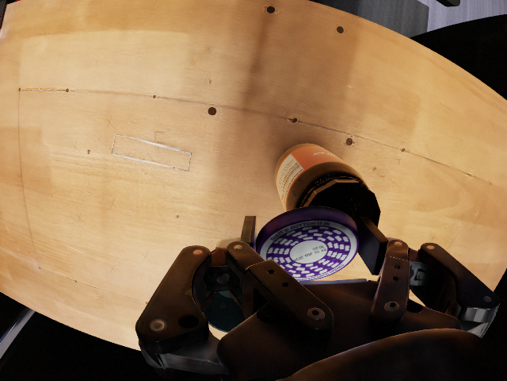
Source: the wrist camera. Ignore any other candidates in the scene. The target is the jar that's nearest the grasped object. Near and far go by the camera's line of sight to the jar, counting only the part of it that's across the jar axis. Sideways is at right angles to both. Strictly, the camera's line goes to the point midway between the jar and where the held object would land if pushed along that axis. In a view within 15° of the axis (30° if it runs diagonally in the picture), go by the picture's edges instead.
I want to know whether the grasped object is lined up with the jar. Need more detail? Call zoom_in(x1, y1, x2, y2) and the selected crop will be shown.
zoom_in(140, 81, 440, 381)
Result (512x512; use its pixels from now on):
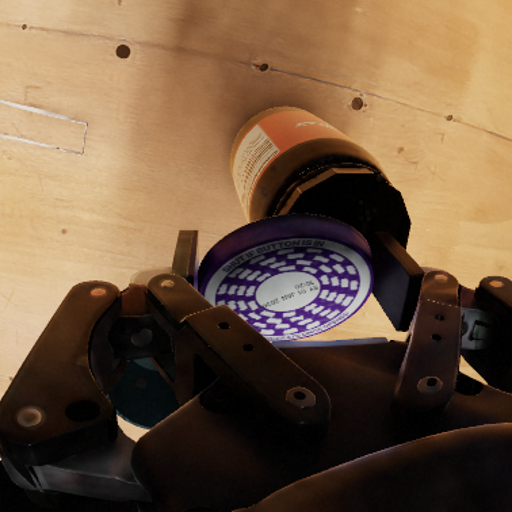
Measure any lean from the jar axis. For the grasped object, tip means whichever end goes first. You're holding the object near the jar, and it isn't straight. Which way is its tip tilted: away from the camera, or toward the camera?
toward
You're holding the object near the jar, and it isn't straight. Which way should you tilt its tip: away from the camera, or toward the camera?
away
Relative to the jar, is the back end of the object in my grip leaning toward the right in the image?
No
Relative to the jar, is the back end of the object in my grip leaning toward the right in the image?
No
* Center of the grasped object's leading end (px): (285, 277)
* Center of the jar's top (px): (345, 242)
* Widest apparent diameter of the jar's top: 145 px
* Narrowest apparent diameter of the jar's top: 120 px
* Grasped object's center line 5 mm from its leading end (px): (287, 288)
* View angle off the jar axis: 33°
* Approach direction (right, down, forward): [-0.02, -0.32, 0.95]
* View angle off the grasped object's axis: 52°
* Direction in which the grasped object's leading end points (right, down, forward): [0.02, -0.63, 0.78]
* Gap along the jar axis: 12.6 mm
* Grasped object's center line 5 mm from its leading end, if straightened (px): (288, 284)
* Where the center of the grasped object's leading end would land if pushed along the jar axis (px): (279, 262)
